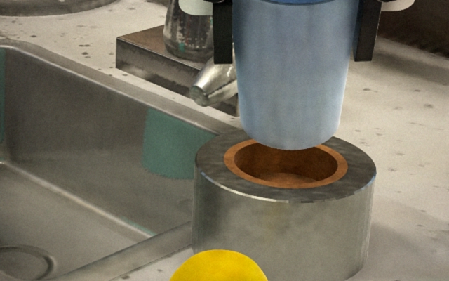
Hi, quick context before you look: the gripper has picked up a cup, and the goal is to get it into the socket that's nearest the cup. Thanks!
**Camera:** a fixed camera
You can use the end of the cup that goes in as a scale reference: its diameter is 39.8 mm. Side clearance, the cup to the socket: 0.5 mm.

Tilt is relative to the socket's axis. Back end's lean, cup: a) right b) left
b
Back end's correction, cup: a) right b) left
a
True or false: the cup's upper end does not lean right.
true
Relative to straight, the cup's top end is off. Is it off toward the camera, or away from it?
toward
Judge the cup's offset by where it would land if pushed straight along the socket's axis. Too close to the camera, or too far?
Too close.
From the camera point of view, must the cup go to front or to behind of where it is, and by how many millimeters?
To behind, 3.7 mm
